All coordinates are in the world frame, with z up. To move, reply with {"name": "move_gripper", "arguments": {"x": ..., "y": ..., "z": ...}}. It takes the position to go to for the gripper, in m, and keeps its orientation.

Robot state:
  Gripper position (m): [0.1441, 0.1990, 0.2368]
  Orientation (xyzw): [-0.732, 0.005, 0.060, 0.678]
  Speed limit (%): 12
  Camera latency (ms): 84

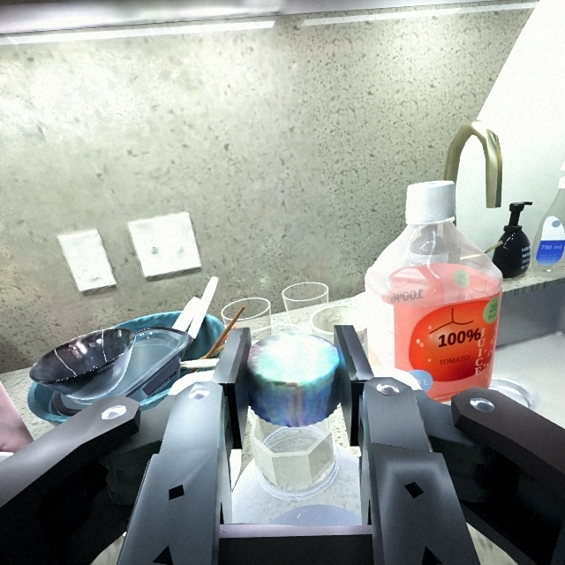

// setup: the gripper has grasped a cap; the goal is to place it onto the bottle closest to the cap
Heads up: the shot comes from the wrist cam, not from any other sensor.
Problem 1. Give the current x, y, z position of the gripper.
[0.1441, 0.1990, 0.2368]
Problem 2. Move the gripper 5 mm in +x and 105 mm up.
{"name": "move_gripper", "arguments": {"x": 0.1491, "y": 0.1990, "z": 0.3418}}
